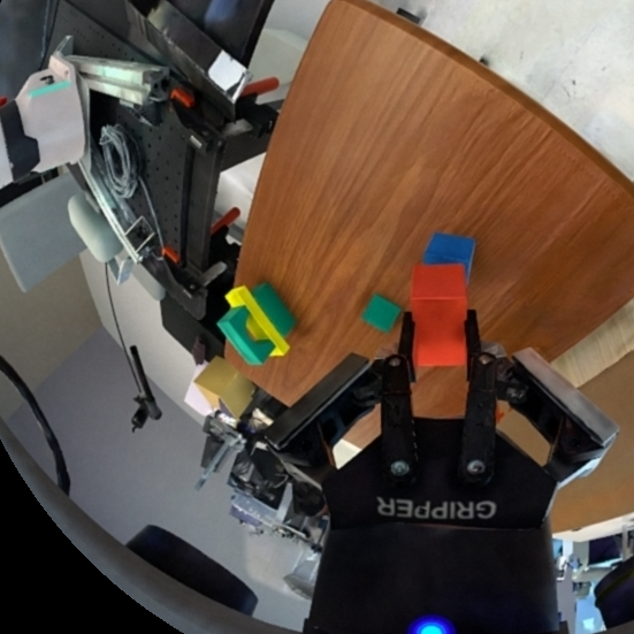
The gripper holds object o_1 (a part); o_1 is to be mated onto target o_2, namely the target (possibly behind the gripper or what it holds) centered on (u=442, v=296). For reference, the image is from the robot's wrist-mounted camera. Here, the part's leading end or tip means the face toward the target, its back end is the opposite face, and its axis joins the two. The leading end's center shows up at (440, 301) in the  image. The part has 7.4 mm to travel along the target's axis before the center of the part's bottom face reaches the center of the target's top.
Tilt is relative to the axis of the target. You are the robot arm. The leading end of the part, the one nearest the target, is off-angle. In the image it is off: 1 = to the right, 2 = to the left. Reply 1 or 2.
2
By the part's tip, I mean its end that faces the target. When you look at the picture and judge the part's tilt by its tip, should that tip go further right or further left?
The tip should go further right.
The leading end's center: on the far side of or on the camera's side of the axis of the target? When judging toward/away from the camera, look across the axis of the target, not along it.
Camera's side
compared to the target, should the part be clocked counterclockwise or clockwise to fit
clockwise
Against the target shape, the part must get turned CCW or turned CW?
CW
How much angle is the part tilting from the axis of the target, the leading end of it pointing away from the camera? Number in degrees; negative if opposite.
-1
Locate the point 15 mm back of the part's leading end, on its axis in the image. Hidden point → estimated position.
(440, 318)
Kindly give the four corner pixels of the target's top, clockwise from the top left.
(423, 253), (470, 261), (459, 332), (419, 324)
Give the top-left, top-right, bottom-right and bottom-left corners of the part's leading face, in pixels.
(413, 264), (464, 262), (462, 331), (419, 332)
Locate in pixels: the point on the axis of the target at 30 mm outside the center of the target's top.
(432, 327)
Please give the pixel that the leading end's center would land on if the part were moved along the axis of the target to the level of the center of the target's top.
(442, 293)
